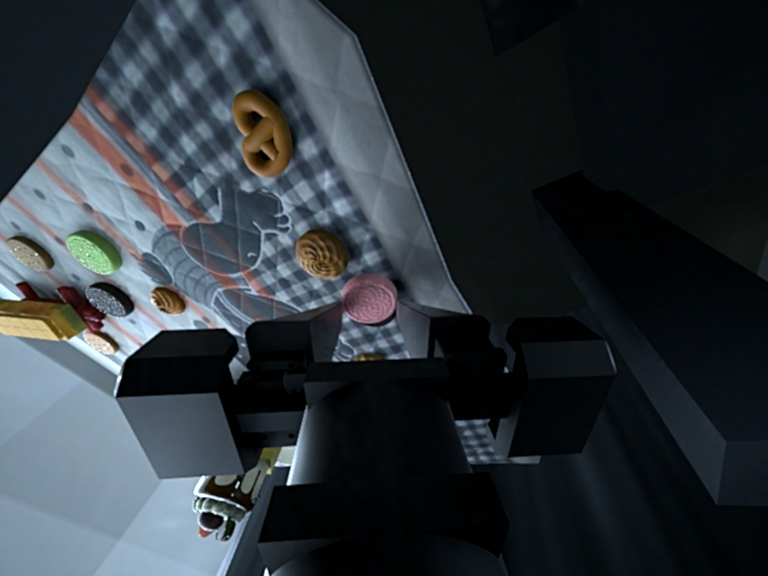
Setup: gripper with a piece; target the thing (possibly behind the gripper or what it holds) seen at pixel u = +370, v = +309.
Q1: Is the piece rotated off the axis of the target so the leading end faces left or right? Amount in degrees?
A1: Left, 14°

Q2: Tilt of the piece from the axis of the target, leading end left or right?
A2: Left

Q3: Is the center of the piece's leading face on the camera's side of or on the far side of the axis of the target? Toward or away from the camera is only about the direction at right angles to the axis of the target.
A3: Camera's side

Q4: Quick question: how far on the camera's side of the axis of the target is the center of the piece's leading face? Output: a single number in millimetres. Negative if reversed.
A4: +20

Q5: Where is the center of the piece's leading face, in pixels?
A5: [369, 294]

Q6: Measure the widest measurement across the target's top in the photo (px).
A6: 51 px

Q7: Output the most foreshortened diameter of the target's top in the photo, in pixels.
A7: 37 px

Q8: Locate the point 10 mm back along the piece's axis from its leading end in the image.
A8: [369, 303]

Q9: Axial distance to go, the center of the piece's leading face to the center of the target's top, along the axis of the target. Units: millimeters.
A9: 8 mm

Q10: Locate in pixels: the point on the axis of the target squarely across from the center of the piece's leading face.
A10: [367, 315]

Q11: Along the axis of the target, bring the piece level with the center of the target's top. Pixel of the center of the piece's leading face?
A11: [371, 288]

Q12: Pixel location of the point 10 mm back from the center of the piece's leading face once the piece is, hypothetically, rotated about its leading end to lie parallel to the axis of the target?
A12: [366, 303]
